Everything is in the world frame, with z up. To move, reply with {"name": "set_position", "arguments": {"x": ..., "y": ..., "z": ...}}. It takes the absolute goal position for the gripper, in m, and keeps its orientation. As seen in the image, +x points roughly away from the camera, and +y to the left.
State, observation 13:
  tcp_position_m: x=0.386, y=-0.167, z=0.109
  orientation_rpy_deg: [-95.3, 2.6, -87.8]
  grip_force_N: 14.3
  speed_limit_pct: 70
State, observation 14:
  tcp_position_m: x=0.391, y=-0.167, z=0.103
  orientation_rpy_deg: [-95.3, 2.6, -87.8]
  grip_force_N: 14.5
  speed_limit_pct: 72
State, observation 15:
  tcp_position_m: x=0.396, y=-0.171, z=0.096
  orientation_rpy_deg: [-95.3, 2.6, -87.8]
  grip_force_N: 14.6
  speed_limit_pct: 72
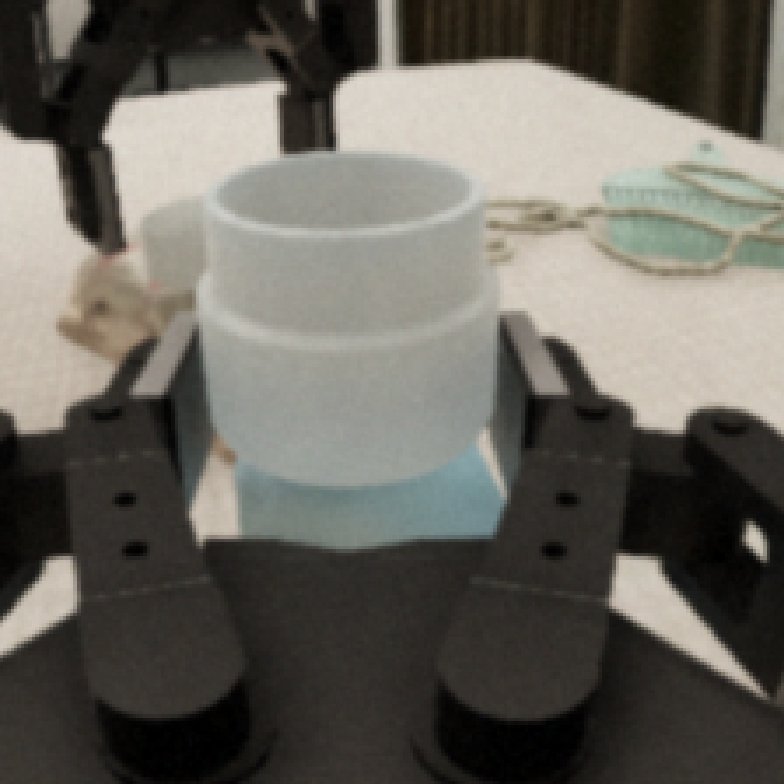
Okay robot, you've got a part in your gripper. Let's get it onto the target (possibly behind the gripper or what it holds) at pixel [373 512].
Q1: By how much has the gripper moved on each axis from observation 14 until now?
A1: x=0.005, y=-0.004, z=-0.007
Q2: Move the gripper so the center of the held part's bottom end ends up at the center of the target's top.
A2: {"name": "set_position", "arguments": {"x": 0.393, "y": -0.174, "z": 0.074}}
